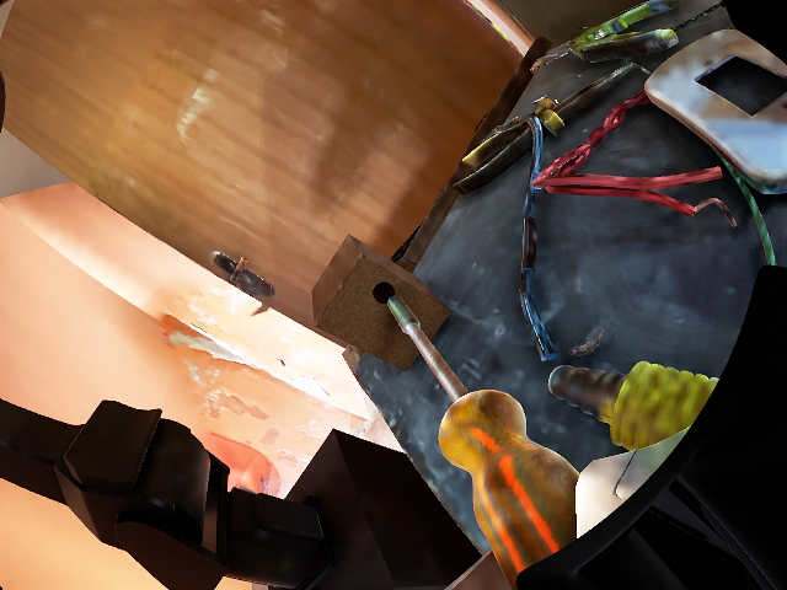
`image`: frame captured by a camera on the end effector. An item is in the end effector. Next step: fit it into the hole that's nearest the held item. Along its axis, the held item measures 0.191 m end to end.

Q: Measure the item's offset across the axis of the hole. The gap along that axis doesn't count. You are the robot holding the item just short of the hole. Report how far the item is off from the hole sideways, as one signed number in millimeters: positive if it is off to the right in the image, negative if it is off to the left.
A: +6.0 mm
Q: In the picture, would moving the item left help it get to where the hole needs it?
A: Yes
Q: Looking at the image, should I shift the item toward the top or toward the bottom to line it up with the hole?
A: Shift it toward the top of the image.
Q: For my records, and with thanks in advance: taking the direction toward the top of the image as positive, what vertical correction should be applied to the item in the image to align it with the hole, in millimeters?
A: +6.0 mm
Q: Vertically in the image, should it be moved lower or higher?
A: Higher
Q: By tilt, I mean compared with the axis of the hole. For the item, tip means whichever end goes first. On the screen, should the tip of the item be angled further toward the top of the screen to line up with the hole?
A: Yes
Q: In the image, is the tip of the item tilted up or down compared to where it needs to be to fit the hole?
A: down
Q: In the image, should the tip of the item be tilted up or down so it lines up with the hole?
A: up
